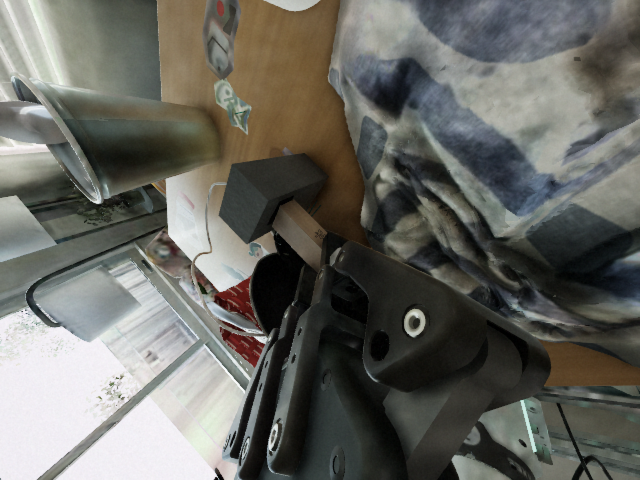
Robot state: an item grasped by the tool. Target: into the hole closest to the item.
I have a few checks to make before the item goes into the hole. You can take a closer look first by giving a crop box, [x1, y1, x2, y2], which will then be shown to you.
[260, 180, 360, 280]
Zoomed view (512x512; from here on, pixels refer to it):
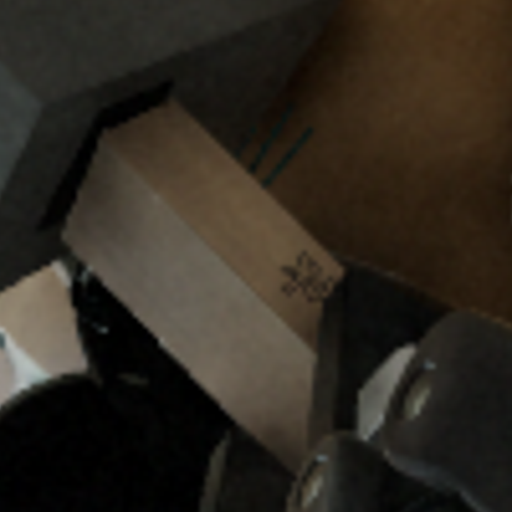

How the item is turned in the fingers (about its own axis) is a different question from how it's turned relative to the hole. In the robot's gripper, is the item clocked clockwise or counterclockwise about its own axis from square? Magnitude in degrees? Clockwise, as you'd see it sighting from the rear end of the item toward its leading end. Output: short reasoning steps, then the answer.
Across its leading end, its midline runs from (78, 188) to (148, 151)
Square in the fingers, that would run from (83, 177) to (143, 161)
So it's rolled about 18° counterclockwise
So: counterclockwise, 18 degrees

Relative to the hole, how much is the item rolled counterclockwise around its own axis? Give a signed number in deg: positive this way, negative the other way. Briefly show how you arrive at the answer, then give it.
Across its leading end, its midline runs from (78, 188) to (148, 151)
Matched to the hole, that would run from (80, 184) to (146, 155)
So it's rolled about 7° counterclockwise
So: 7

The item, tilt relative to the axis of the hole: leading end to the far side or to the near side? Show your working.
If it were straight, the item would be seen about 73° from end-on
It's seen about 70° from end-on
Its rear end leans 73 - 70 = 3° to the near side, so its leading end points to the far side
So: far side

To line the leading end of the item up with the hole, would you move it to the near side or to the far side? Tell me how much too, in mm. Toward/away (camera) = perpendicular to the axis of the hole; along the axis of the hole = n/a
Hard to tell from this view: somewhere between 2.0 mm to the near side and 9.0 mm to the far side. A closer look or another angle would help.

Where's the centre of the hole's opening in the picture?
(103, 157)

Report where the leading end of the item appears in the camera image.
(114, 169)

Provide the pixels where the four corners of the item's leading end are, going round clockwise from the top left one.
(100, 132), (174, 96), (126, 200), (58, 238)

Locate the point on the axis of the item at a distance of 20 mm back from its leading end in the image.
(206, 263)

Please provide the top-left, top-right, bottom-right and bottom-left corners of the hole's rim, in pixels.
(99, 109), (177, 77), (107, 196), (32, 235)

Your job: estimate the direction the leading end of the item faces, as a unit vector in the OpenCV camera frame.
[-0.70, -0.71, 0.11]

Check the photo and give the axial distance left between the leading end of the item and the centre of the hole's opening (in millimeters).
2.5 mm

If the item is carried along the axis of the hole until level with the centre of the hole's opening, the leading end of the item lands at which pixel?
(103, 157)
